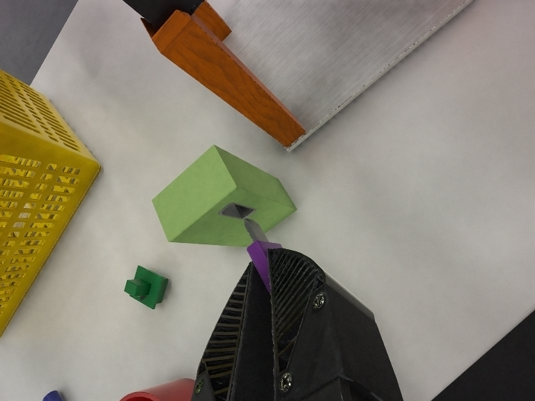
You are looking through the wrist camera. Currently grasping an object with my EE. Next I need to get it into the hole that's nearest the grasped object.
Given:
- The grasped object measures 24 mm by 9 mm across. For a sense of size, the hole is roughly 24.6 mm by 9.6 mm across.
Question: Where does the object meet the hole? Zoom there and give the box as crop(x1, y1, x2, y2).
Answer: crop(190, 160, 290, 260)
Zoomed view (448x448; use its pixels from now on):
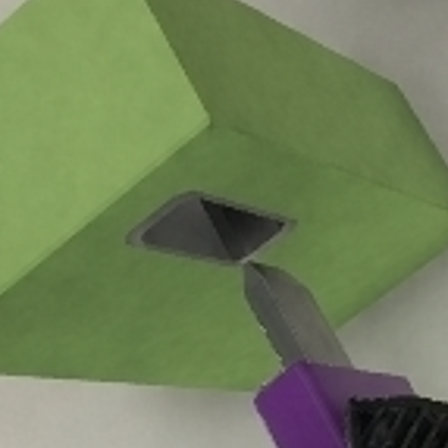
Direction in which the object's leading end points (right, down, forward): [-0.47, -0.74, 0.48]
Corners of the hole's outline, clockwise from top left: (133, 240), (190, 195), (290, 223), (238, 263)
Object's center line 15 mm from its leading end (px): (317, 363)
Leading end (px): (262, 266)
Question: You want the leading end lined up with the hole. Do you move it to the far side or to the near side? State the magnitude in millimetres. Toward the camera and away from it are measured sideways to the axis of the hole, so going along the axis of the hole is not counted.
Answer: 3.7 mm to the far side
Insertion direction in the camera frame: [-0.46, -0.79, 0.39]
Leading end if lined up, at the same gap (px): (245, 288)
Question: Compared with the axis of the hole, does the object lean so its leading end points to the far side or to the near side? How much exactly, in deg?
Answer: 6° to the far side
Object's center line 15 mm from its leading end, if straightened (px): (317, 368)
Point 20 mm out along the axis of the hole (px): (284, 361)
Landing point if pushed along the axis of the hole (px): (232, 210)
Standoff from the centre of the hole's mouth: 8.9 mm
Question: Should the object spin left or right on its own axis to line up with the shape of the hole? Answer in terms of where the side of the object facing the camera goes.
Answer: Right
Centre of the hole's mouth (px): (216, 231)
